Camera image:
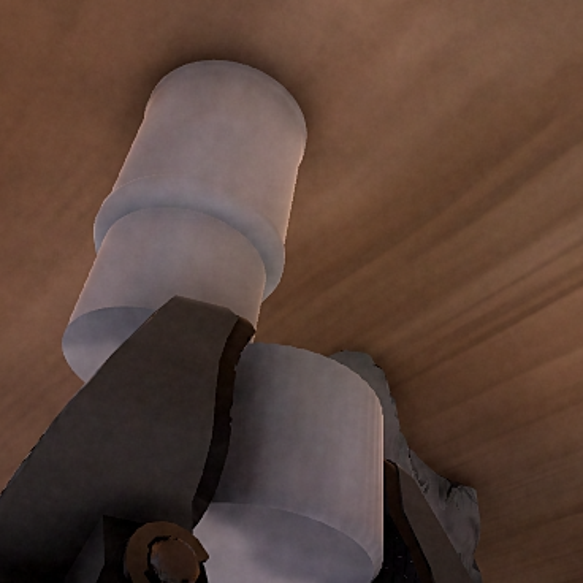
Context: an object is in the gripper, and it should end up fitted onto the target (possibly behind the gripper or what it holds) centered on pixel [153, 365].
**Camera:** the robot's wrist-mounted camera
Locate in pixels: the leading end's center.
(270, 411)

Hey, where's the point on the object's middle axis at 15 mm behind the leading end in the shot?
(259, 499)

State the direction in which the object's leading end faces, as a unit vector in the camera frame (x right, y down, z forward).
[0.11, -0.66, 0.75]

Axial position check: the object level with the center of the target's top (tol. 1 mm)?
No

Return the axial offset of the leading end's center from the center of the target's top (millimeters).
4.6

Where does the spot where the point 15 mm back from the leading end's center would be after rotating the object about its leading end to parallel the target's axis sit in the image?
(256, 500)

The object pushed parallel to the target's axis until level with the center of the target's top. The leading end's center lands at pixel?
(274, 386)

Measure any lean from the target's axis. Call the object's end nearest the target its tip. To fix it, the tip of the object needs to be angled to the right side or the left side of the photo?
It needs to be angled to the right side.

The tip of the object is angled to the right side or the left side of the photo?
It is angled to the left side.

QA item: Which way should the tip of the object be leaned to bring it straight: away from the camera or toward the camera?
The tip should be leaned 1.9° toward the camera.

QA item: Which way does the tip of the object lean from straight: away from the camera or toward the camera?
The tip leans 1.9° away from the camera.
